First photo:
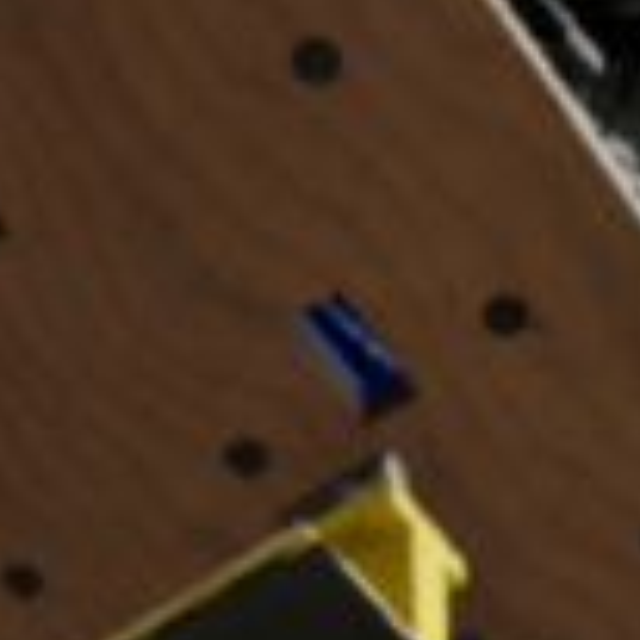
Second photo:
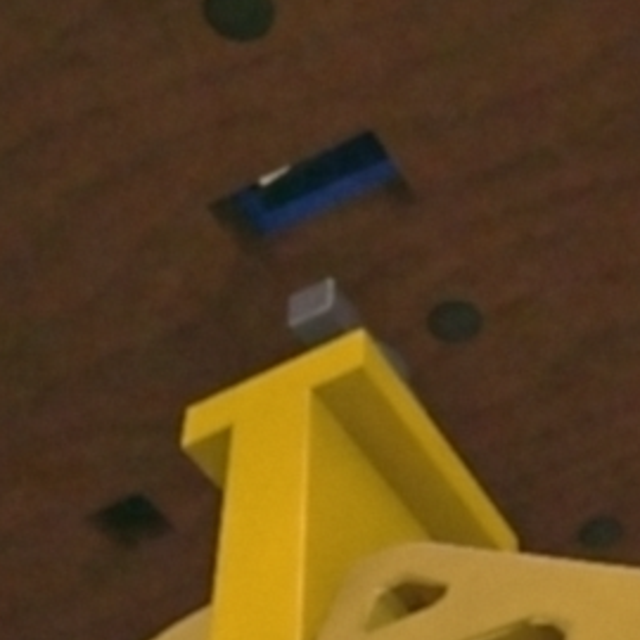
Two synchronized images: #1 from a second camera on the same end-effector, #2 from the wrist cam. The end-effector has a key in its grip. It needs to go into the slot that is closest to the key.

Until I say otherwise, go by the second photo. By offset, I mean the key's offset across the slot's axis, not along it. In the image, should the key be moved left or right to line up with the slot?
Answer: Left
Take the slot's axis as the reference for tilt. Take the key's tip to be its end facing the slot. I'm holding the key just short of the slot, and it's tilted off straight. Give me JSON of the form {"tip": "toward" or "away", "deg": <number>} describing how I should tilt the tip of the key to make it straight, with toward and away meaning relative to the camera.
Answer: {"tip": "toward", "deg": 4}
